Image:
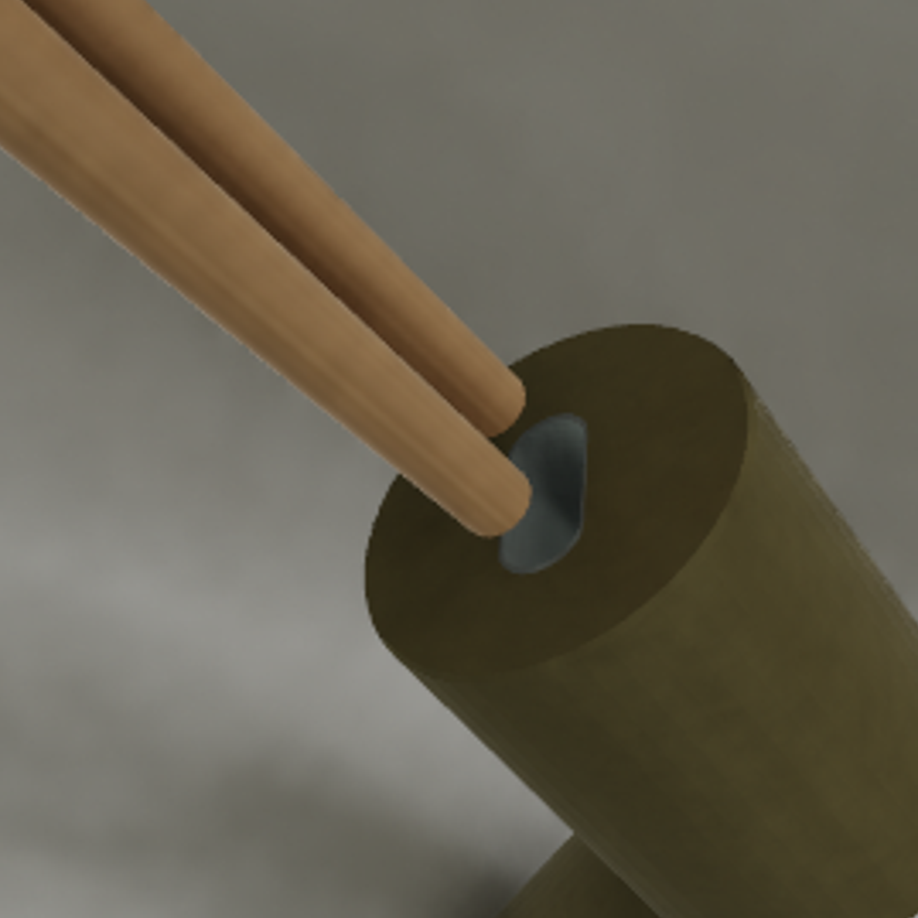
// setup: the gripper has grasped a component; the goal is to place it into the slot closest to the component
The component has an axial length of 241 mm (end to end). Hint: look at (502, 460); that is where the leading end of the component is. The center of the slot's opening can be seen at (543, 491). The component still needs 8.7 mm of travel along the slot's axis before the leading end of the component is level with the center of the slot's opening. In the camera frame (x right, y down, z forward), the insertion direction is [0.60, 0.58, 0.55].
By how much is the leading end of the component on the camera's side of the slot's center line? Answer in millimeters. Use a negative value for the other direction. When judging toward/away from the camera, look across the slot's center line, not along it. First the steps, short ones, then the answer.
Leading end at (502, 460), slot at (543, 491)
Gap along the axis ≈ 8.7 mm
Pushed straight in, it lands at (570, 540)
Its miss has a component of 55.0 px toward the camera
Scale that way ≈ 9.33 px/mm
Offset = 55.0 / 9.33 = 5.9 mm
Answer: 5.9
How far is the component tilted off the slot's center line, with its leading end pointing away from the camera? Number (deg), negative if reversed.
11
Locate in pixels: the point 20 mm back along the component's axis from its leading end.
(323, 297)
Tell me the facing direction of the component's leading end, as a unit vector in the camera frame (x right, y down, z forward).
[0.60, 0.42, 0.68]
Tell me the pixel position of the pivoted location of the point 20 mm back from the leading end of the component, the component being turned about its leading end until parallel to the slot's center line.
(320, 248)
